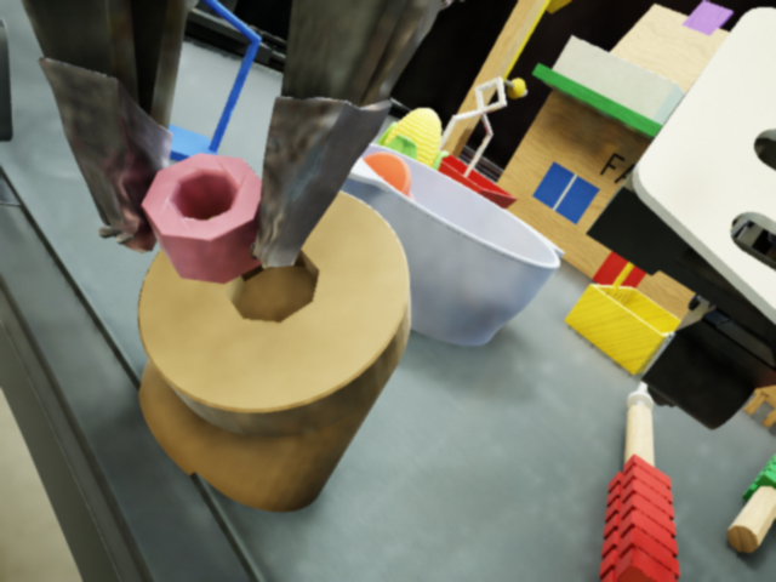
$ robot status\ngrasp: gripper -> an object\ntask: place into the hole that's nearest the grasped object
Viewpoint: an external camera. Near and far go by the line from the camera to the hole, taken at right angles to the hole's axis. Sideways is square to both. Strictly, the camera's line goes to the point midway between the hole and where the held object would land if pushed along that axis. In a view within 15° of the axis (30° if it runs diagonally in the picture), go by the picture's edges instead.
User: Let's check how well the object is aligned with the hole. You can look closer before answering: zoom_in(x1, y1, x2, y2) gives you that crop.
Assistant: zoom_in(80, 160, 400, 480)
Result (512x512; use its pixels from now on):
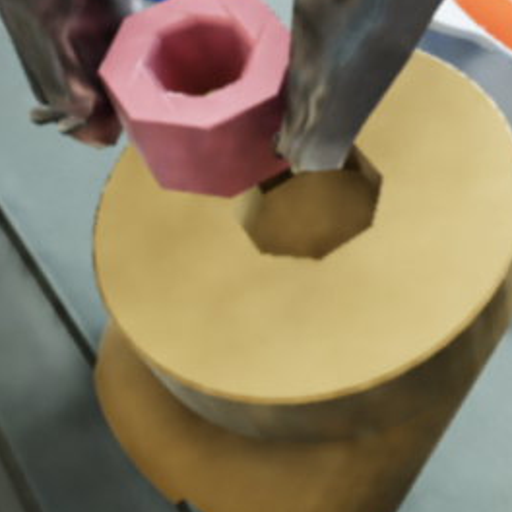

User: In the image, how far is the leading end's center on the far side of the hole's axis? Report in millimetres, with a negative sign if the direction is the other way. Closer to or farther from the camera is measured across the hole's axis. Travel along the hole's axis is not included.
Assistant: -3.8

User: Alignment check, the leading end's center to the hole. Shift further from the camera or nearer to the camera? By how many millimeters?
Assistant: 3.8 mm further

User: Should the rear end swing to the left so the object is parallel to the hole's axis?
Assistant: yes

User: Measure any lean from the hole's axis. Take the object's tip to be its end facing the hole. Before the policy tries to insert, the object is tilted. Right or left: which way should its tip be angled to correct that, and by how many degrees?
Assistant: Right, 5 degrees

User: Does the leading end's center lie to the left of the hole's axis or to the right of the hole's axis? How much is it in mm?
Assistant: 6.6 mm left

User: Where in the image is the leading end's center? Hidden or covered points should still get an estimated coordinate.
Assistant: (222, 128)

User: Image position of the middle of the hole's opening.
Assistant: (308, 195)

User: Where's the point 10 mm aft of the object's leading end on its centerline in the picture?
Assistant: (204, 72)

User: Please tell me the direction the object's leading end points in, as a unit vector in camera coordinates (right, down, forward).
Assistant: [-0.03, 0.55, 0.83]

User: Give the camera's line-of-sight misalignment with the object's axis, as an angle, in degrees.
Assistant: 40

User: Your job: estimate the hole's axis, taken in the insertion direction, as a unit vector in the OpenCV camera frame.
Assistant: [0.06, 0.54, 0.84]

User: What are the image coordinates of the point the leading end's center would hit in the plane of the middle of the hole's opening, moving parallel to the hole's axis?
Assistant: (274, 233)

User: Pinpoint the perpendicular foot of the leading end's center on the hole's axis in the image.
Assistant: (264, 86)
